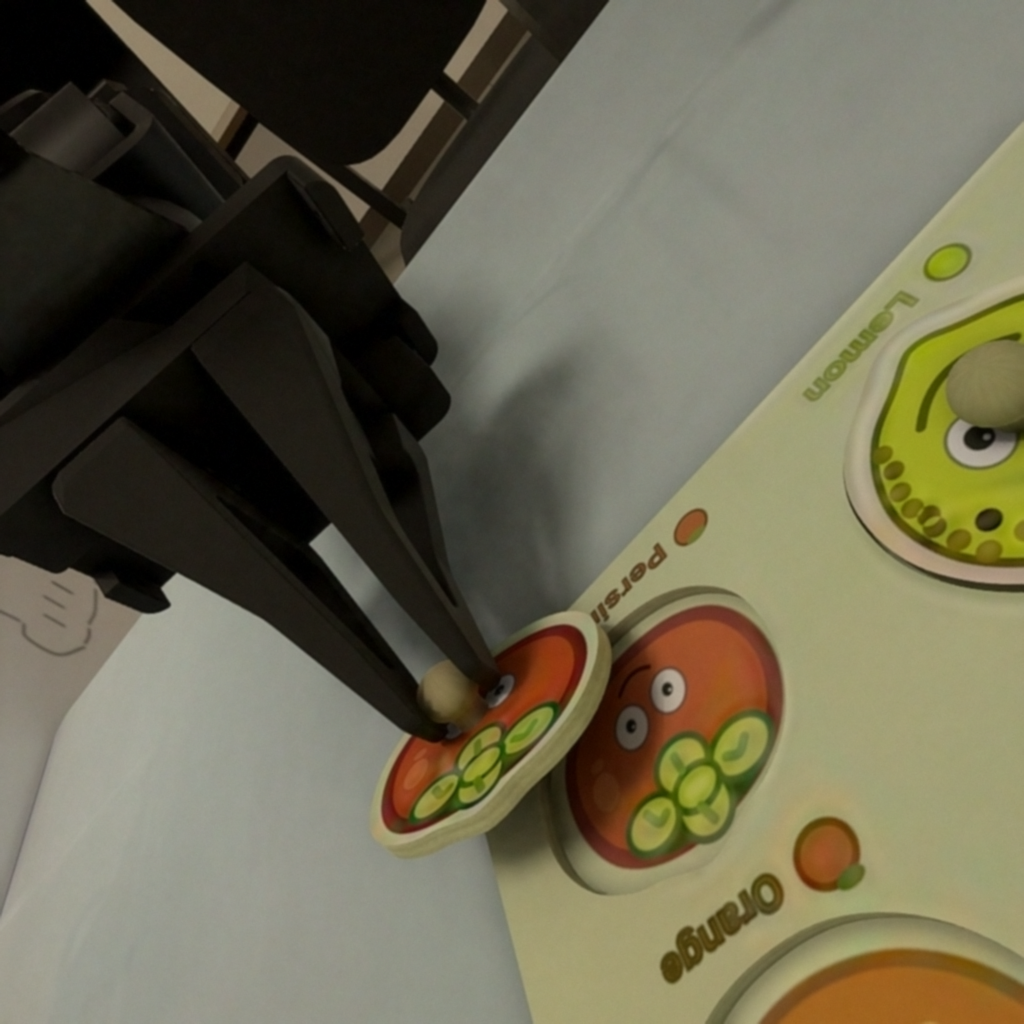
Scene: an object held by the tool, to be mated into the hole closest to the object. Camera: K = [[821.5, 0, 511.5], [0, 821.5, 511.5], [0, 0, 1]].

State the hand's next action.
Swing the object's back end 20° toward the bottom of the picture and 10° to the near side, pivoting on its leading end. Shift the object 11 mm toward the top of the picture and 21 mm to the near side. Then slide it straight in.

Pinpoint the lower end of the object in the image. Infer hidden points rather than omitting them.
(494, 733)

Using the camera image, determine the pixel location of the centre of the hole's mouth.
(646, 730)

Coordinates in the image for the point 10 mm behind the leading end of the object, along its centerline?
(457, 697)

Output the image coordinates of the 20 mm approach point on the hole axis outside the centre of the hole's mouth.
(562, 692)

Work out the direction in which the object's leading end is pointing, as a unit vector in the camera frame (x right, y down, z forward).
[0.65, 0.71, 0.26]

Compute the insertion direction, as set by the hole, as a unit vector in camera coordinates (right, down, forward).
[0.74, 0.43, 0.51]

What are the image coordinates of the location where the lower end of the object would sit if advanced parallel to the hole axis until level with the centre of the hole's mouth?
(548, 754)
